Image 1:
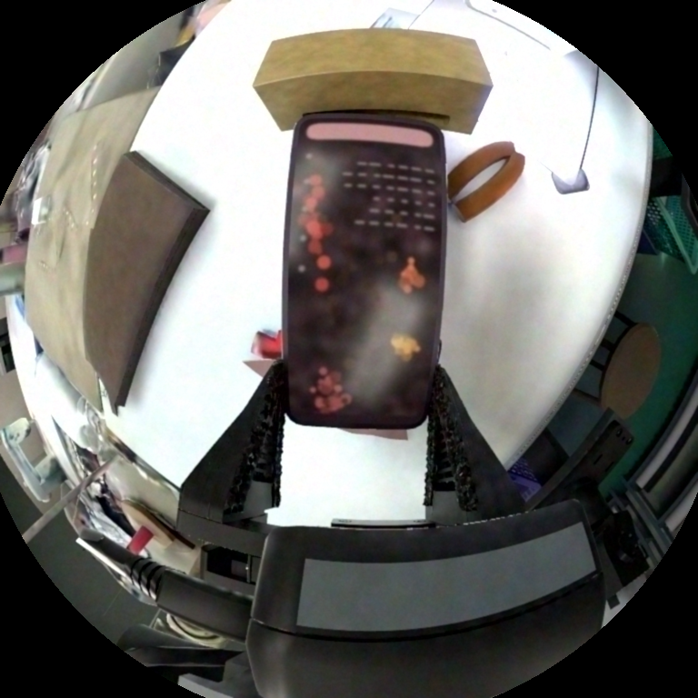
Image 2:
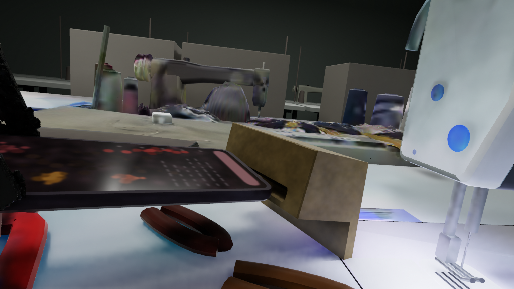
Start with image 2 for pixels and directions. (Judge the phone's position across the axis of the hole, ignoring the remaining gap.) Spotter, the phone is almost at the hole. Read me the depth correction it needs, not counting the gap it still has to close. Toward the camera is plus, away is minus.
+2 mm
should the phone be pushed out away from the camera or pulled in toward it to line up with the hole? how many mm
pulled in toward the camera, 2 mm
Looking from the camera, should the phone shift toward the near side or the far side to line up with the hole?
Near side
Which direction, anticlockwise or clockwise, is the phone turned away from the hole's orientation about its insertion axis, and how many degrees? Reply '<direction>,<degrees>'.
clockwise,7
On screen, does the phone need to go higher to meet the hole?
No
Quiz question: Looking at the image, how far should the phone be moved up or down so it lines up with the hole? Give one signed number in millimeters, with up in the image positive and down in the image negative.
-3 mm
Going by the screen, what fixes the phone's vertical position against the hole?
Bring it lower
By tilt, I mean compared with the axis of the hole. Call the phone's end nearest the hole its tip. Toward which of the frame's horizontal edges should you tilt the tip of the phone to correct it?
Toward the bottom edge
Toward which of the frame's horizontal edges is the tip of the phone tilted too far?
Toward the top edge
